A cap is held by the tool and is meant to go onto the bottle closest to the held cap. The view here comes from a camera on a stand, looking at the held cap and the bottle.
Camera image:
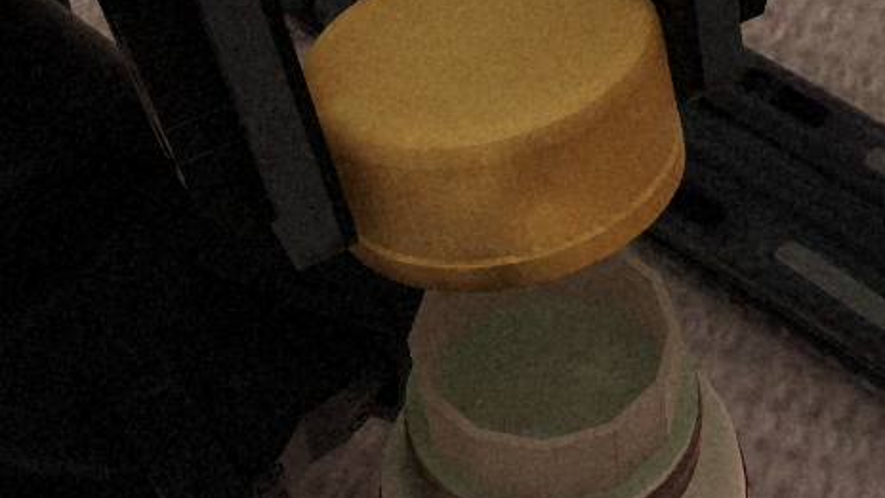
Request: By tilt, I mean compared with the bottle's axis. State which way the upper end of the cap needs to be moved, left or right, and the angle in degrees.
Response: Right, 6 degrees

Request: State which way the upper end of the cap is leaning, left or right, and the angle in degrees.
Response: Left, 6 degrees

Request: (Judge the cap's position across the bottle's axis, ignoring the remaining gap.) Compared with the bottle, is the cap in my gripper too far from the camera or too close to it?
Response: It's too far from the camera.

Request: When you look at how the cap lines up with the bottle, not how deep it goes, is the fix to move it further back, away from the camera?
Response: No

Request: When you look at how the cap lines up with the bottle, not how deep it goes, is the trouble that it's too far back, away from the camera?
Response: Yes

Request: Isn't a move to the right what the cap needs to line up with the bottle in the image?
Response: Yes

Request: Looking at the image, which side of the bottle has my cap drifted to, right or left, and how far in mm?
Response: Left, 1.8 mm

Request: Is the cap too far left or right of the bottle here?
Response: left

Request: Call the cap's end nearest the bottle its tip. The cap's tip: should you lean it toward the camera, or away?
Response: away

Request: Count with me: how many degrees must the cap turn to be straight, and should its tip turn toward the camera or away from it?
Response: 14 degrees, away from the camera.
